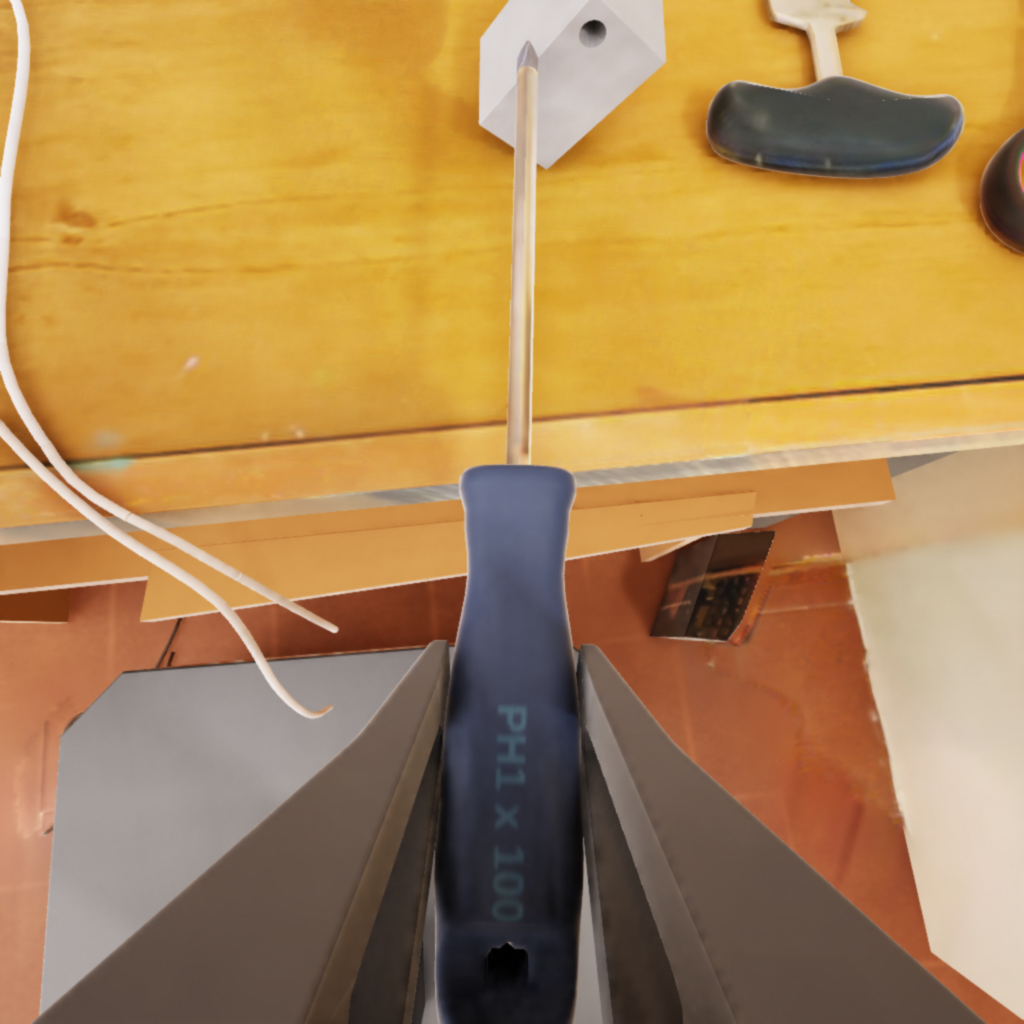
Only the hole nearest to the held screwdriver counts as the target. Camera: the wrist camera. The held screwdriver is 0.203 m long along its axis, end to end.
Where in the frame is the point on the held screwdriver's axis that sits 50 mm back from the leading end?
(523, 228)
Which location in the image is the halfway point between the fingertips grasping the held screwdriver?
(513, 666)
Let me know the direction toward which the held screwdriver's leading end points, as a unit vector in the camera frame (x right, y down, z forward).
[0.03, -0.98, 0.20]
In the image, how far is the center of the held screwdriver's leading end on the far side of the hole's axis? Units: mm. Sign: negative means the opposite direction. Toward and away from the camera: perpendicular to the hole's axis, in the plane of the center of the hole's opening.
-4.9
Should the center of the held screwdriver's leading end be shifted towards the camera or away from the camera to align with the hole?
away
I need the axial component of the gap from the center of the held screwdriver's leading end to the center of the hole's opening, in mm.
6.3 mm
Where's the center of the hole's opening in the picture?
(592, 34)
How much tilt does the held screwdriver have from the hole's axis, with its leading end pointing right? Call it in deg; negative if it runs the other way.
1
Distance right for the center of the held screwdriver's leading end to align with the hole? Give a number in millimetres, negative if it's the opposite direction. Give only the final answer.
15.4
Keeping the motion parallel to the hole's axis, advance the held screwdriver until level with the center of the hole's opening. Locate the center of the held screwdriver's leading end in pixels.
(528, 19)
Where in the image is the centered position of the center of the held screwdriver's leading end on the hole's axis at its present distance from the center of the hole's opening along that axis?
(593, 55)
